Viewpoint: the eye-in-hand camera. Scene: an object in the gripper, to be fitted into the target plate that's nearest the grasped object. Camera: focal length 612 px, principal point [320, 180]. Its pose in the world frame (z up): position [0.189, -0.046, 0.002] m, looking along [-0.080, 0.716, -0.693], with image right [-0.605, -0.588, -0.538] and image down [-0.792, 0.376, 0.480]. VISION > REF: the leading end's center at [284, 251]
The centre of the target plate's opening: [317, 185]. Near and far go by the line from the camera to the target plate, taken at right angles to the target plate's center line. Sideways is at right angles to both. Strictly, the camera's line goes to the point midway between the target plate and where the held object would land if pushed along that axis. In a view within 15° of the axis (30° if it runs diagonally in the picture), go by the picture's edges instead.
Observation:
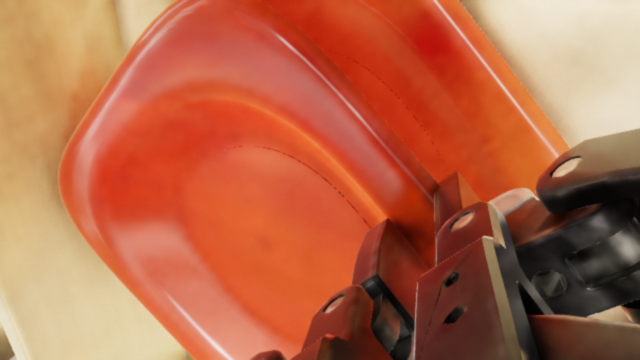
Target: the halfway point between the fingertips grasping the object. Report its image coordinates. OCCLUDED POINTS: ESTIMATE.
[436, 233]
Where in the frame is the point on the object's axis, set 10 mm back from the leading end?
[268, 270]
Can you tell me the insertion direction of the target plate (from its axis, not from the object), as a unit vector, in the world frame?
[0.00, 0.00, -1.00]
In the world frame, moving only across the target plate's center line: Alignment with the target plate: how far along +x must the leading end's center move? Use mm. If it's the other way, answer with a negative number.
10.0
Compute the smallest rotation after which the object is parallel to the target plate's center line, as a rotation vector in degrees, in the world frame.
[0, 4, 0]
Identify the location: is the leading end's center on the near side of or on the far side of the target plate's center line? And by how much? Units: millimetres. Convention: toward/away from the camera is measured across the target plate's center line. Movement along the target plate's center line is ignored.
9.1 mm to the far side
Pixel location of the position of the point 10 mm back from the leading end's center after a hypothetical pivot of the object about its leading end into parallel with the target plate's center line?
[266, 269]
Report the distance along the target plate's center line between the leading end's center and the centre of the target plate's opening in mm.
22.8 mm
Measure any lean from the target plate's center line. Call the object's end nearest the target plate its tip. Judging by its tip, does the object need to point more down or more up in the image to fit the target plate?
down
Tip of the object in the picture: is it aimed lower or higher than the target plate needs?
higher
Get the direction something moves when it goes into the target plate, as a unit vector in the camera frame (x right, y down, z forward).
[0.54, -0.48, 0.69]
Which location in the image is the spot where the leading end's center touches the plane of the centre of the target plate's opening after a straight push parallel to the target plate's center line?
[321, 215]
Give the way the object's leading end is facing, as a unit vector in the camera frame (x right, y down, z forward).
[0.49, -0.54, 0.69]
